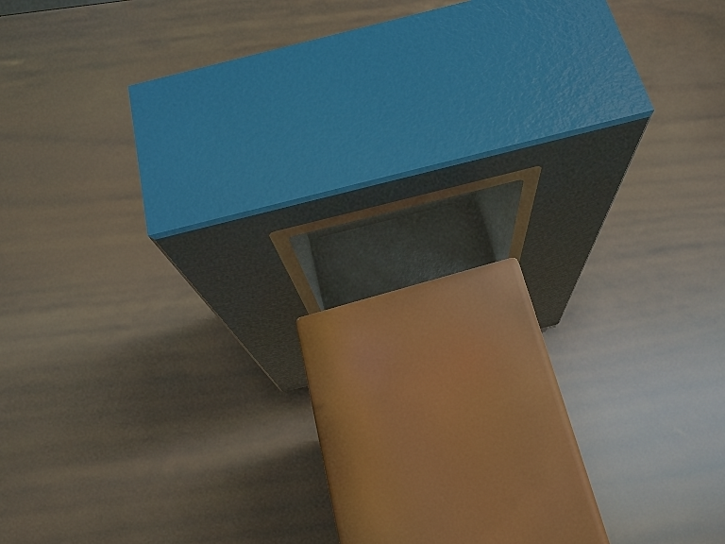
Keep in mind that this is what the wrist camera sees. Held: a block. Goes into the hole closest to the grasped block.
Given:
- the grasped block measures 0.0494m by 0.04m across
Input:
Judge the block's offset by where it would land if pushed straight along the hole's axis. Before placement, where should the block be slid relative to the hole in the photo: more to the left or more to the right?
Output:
It should be slid more to the right.
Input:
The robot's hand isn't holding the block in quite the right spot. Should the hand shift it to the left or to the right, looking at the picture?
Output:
It should shift it to the right.
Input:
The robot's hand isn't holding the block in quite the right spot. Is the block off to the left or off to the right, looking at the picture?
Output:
It's off to the left.
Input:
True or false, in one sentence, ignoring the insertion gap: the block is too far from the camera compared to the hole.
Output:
True, it is too far from the camera.
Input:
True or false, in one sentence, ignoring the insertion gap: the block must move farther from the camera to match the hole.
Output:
False, it must not move farther from the camera.
